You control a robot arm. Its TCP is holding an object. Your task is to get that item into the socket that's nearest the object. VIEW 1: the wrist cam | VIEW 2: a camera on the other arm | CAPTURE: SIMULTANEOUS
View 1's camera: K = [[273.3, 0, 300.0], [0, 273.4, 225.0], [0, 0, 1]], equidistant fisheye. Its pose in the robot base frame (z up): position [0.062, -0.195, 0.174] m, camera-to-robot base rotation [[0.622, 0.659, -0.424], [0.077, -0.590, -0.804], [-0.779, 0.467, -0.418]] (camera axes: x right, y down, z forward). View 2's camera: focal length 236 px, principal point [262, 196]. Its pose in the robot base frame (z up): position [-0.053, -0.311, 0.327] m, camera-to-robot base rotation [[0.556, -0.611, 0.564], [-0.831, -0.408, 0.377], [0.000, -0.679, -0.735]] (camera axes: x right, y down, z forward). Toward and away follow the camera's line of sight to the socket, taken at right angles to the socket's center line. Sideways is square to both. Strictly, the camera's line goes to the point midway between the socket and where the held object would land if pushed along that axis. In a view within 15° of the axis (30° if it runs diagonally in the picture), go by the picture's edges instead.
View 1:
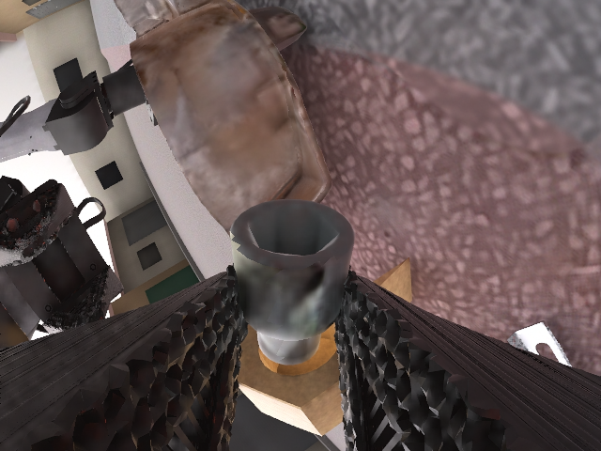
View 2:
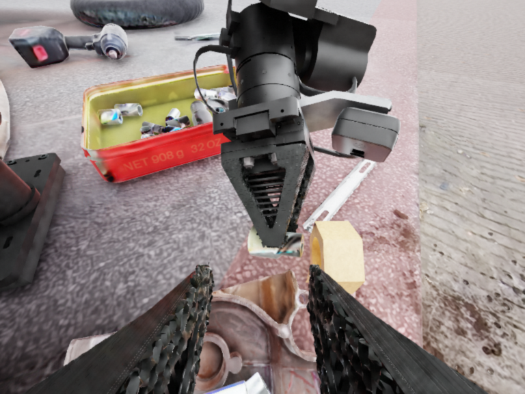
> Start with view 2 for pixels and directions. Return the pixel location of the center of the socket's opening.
[316, 256]

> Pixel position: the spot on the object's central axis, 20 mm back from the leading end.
[278, 242]

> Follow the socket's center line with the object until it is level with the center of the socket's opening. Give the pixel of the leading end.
[315, 245]

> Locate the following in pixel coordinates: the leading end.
[302, 245]

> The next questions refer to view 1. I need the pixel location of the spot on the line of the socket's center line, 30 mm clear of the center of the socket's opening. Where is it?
[270, 278]

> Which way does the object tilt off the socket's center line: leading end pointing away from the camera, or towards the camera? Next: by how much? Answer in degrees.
Away, 12 degrees

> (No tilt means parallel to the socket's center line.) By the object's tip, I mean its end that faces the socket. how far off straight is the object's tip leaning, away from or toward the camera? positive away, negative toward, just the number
+12°

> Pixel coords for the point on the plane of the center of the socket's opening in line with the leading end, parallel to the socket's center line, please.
[299, 358]

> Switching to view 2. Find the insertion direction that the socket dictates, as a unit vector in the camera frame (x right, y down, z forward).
[1.00, 0.00, 0.00]

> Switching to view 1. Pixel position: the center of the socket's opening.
[298, 339]

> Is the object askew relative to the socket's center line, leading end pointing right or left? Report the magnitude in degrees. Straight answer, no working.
Left, 16 degrees

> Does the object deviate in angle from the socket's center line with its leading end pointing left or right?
Left

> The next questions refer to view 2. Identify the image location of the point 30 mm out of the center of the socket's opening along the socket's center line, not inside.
[278, 256]

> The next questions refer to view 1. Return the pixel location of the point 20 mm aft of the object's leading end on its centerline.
[290, 298]

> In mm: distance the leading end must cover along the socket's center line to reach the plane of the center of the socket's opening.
11.0 mm

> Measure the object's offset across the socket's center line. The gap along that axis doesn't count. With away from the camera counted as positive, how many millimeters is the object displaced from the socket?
-8.5 mm

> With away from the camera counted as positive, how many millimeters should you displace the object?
8.5 mm

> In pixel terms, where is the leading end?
[289, 339]

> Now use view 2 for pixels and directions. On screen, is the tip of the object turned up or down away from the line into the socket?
down

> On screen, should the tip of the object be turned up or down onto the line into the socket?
up
